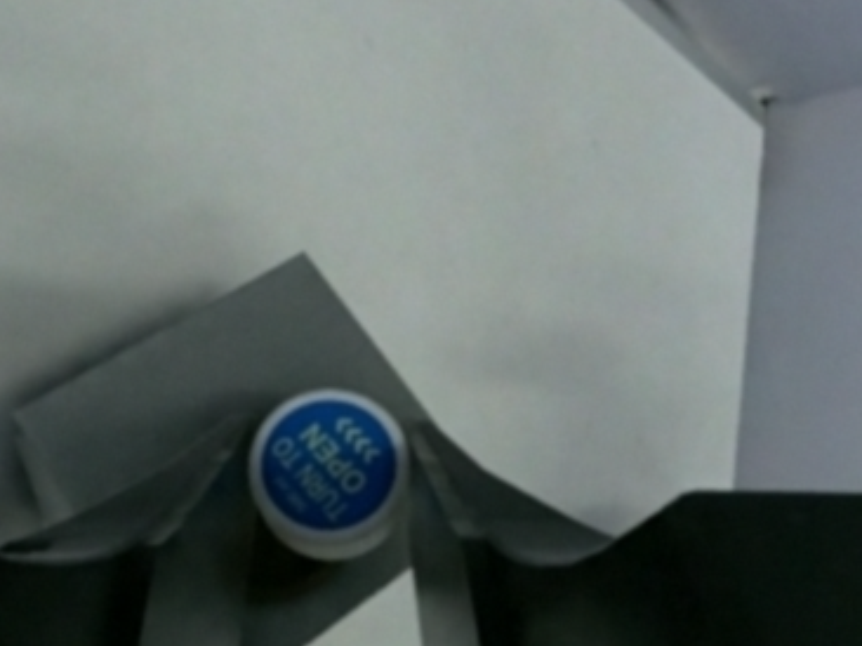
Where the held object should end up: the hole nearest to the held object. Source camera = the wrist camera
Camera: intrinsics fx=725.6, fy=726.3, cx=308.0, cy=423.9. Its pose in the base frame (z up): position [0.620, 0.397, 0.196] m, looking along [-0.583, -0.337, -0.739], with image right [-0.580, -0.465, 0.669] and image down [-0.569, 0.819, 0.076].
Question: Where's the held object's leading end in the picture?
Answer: [332, 485]

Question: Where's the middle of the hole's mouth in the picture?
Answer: [268, 511]

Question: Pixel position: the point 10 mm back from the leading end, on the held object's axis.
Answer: [329, 471]

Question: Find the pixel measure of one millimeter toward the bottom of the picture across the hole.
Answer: 4.4

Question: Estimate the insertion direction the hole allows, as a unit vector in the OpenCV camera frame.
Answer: [-0.12, 0.32, 0.94]

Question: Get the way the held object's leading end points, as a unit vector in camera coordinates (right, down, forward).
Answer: [0.07, 0.33, 0.94]

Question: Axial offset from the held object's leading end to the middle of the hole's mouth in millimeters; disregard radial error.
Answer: Can't tell exactly from nearly end-on: about 6 to 24 mm. A side view would help.

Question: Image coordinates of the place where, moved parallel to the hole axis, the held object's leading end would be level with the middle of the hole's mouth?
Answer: [319, 504]

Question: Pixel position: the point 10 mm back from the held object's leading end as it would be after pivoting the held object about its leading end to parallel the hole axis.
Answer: [339, 472]

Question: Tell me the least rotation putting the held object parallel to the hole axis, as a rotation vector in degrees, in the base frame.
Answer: [3, -10, -3]

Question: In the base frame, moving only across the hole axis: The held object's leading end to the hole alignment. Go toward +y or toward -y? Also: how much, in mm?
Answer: 7 mm +y

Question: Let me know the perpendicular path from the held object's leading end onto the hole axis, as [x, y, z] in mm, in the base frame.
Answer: [7.0, 7.1, -6.2]

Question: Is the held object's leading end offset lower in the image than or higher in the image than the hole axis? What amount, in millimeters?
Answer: 2 mm higher

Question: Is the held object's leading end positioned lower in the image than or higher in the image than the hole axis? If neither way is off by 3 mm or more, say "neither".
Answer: neither

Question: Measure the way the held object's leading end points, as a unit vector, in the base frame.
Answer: [-0.78, -0.08, -0.62]

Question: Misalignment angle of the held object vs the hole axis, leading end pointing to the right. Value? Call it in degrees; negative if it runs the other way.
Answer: 11
